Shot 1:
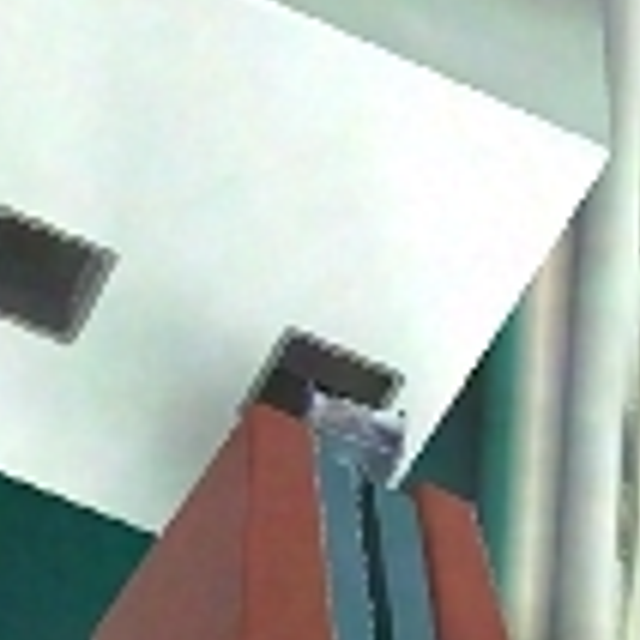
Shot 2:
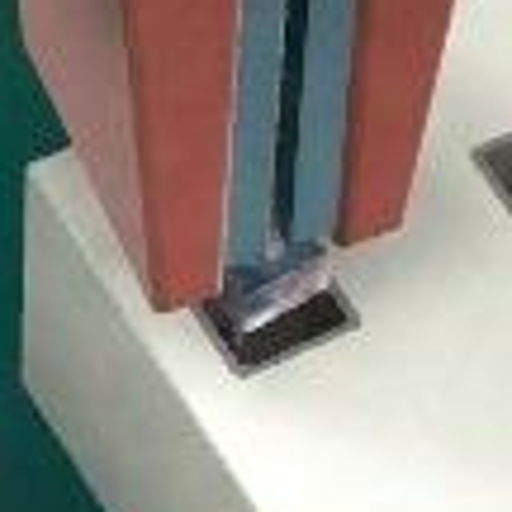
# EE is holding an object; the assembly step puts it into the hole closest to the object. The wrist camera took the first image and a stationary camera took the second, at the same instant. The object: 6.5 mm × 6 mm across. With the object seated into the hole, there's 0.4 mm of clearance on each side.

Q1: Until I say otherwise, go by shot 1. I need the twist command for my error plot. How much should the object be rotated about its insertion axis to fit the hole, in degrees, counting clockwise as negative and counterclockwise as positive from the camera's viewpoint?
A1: -5°
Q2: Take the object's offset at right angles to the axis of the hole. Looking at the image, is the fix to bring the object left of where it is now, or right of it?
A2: The fix is to bring it left.
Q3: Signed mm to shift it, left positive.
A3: 2 mm
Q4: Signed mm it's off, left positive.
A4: -2 mm
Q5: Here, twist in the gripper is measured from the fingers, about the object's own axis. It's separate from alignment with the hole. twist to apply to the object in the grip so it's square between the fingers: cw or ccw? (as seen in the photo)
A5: cw
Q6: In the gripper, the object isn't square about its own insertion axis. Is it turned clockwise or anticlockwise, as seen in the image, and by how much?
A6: anticlockwise, 11°
